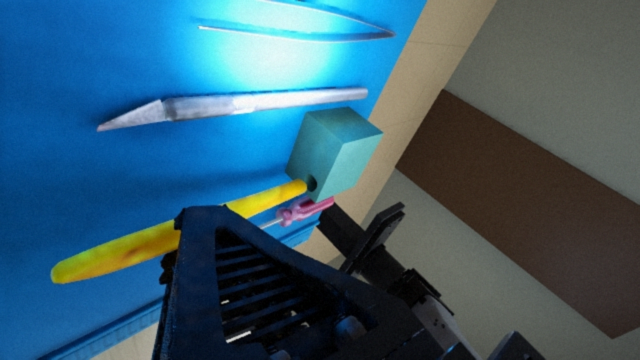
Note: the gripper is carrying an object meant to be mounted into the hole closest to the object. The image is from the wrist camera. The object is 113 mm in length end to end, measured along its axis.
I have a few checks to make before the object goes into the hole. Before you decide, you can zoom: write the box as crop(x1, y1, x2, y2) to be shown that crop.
crop(240, 110, 340, 210)
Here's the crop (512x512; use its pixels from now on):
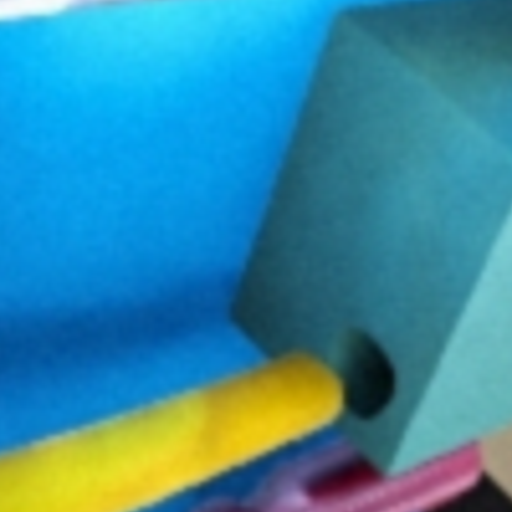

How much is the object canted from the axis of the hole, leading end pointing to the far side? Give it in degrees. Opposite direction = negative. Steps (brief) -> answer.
Leading end at (320, 385)
30 mm back along its center line: (137, 455)
If it were straight, that would be at (101, 464)
The difference has a component of 31.6 px to the near side
At about 5.68 px/mm, that's 31.6 / 5.68 = 5.6 mm
Its rear end leans asin(5.6 / 30) = 11° that way, so its leading end points to the far side
Final answer: 11

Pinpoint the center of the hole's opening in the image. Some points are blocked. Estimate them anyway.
(359, 373)

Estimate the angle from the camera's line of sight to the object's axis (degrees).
39°

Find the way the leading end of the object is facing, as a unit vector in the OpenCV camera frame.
[0.54, -0.21, 0.82]

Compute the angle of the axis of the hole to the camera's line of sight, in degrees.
48°

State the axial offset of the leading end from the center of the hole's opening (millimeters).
6.4 mm

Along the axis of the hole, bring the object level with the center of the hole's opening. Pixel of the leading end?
(360, 370)

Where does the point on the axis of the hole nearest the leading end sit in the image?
(319, 387)
